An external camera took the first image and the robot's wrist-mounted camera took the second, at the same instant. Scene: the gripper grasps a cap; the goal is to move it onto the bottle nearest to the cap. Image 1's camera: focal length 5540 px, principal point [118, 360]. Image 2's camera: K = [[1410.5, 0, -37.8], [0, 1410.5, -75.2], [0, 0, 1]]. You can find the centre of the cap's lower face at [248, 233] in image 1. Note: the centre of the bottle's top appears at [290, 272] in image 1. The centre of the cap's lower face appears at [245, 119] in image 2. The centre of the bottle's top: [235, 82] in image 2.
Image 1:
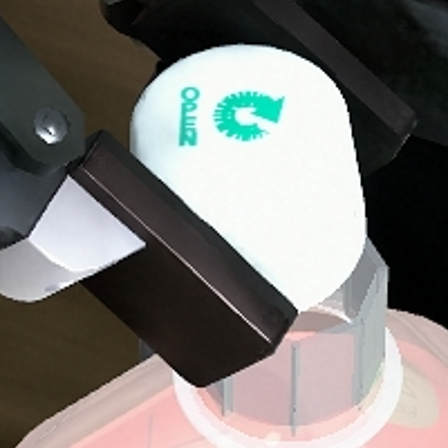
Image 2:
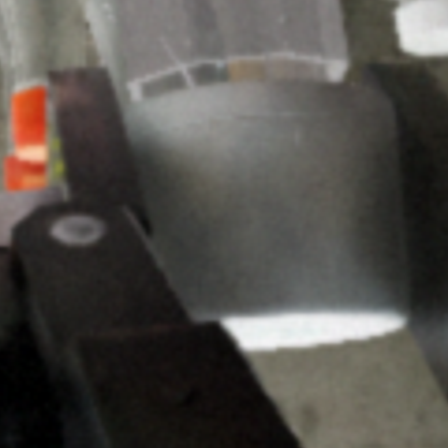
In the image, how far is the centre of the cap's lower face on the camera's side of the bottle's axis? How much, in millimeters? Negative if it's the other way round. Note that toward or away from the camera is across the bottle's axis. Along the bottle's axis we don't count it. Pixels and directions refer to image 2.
+6
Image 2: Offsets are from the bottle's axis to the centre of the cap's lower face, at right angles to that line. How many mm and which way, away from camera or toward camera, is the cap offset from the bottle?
6 mm toward the camera.
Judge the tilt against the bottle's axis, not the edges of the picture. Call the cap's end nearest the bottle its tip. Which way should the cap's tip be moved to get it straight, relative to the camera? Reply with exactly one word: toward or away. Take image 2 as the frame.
toward
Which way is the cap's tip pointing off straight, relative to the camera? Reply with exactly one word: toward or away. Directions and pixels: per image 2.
away
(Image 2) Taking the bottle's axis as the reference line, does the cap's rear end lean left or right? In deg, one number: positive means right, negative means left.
-1
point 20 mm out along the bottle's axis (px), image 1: [292, 178]
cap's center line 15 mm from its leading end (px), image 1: [242, 162]
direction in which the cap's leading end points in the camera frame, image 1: [0.07, 0.63, 0.78]
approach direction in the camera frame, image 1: [0.01, 0.62, 0.78]
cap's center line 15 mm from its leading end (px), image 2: [261, 253]
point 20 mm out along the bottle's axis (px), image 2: [257, 254]
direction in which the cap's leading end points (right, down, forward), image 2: [-0.03, -0.92, 0.39]
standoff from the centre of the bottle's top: 6 mm
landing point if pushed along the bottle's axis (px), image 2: [239, 70]
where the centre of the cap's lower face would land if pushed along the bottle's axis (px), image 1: [248, 259]
